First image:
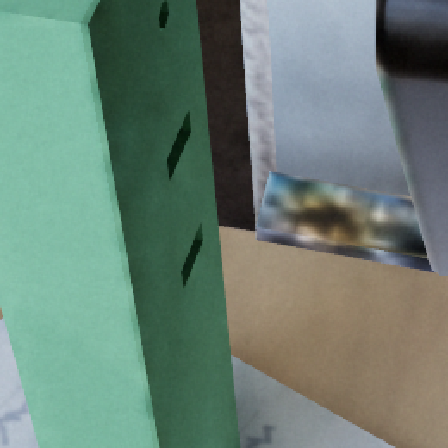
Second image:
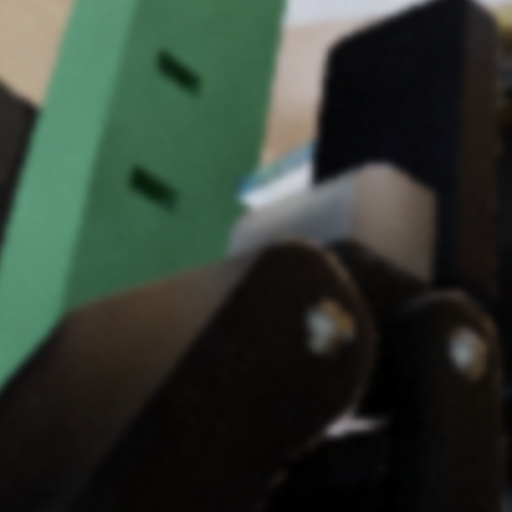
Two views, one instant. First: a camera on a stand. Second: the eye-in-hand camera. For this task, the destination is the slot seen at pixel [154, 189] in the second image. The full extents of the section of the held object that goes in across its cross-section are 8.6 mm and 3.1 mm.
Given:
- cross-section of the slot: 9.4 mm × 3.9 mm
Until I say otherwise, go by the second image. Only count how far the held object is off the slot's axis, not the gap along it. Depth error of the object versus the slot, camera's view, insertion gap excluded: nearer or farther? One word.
farther
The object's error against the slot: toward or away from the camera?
Away
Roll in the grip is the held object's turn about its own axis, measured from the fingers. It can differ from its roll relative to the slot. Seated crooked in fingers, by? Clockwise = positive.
-9°
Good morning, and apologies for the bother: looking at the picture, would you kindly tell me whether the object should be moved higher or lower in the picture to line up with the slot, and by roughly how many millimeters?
Higher, by 6.1 mm
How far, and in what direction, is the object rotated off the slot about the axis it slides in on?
10 degrees counterclockwise
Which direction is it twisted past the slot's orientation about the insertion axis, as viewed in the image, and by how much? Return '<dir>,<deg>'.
counterclockwise,10
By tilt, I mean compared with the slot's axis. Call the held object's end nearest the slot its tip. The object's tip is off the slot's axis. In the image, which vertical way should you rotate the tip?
Up
